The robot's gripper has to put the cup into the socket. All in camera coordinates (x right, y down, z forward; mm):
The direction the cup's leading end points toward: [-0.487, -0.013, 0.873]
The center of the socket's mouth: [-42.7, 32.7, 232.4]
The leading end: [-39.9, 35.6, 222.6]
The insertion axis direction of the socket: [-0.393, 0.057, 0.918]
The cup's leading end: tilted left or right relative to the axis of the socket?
Left
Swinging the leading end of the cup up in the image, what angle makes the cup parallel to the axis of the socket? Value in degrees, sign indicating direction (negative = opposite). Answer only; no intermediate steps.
-3.9
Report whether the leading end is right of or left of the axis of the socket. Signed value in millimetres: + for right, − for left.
-1.2
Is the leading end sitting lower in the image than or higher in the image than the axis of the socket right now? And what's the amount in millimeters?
Lower, 3.4 mm
